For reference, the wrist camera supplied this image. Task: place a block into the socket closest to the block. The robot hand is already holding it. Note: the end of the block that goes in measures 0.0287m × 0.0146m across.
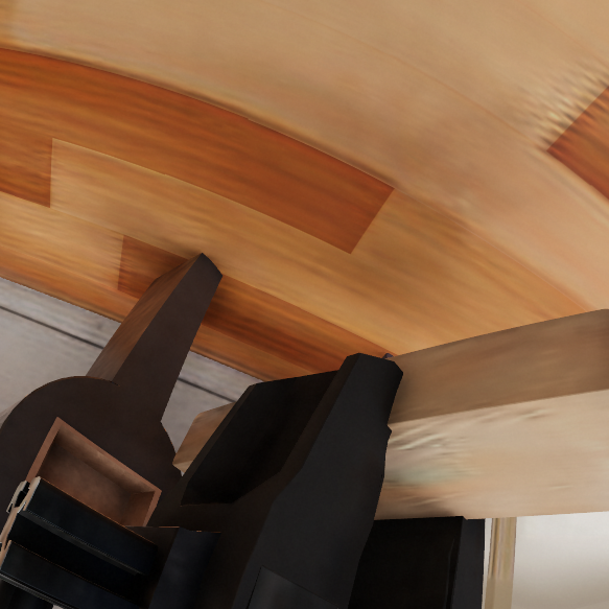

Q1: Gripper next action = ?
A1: Tilt the block's rear end 7° away from the viewer, pivoting on its leading end. Twist it 2° anticlockwise, as seen from its rear end. Shift the block 22.5 mm toward the viewer. Then guide it straight in.

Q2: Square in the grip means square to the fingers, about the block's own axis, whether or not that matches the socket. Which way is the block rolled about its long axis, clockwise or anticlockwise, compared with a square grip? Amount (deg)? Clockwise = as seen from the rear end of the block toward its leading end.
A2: Clockwise, 2°

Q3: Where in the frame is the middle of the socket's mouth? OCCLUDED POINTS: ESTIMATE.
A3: [96, 492]

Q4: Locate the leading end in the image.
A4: [226, 472]

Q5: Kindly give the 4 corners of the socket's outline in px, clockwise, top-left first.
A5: [61, 424], [155, 491], [132, 554], [27, 493]

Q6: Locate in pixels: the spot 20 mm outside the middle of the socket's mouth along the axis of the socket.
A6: [139, 485]

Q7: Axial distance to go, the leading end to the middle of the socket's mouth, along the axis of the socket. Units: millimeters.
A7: 24.8 mm

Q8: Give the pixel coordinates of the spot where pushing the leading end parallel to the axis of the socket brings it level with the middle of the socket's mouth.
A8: [165, 481]

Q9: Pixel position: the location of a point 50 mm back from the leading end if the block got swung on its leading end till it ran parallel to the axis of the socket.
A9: [417, 445]

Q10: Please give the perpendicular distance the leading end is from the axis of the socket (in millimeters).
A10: 22.5 mm

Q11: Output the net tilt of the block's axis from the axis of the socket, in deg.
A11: 7°
